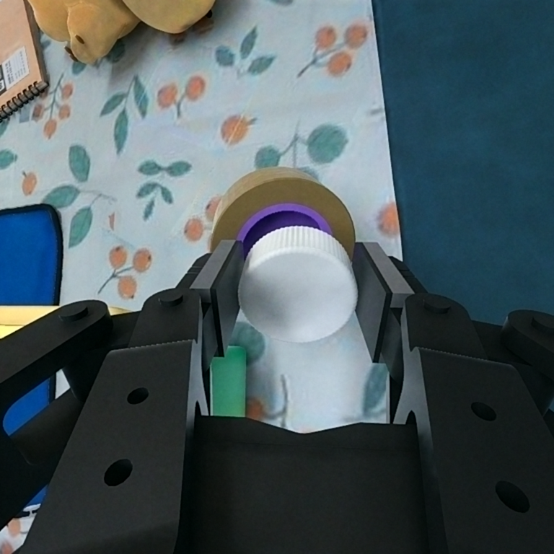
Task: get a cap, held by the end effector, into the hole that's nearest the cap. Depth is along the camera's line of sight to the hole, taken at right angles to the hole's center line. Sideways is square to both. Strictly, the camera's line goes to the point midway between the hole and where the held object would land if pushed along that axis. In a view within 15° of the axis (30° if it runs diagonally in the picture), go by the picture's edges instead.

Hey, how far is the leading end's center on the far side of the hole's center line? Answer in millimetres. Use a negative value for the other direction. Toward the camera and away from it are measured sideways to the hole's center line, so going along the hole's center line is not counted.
-3.5

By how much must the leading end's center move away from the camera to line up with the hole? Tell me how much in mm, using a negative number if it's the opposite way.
3.5

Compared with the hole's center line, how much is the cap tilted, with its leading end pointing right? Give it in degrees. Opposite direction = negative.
12

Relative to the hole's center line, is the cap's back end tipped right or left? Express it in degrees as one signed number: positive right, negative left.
-12

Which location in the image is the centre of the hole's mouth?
x=285, y=253

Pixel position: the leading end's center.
x=297, y=275

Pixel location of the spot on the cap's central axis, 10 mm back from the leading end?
x=297, y=290

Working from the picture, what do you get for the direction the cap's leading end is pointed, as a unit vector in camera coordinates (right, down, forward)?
[0.06, -0.54, 0.84]

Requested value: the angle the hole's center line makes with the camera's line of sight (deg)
27

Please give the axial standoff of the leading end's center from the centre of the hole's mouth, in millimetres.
27.9

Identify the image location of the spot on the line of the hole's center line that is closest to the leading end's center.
x=297, y=283

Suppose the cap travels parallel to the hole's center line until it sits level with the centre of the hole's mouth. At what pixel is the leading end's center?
x=284, y=246

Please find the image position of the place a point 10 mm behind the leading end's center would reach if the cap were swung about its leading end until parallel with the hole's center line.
x=302, y=289
